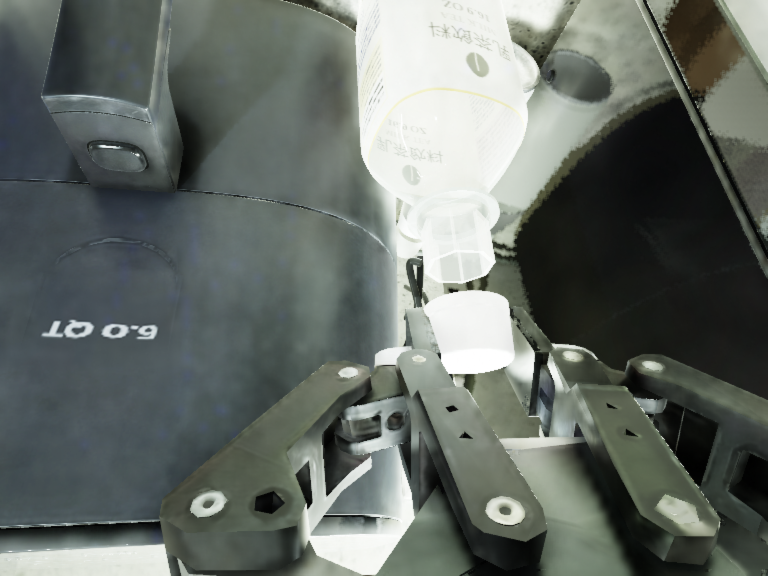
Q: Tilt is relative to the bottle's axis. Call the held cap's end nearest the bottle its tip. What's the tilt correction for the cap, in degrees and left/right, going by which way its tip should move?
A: 2° left

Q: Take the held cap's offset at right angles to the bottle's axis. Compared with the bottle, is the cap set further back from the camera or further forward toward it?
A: Further back
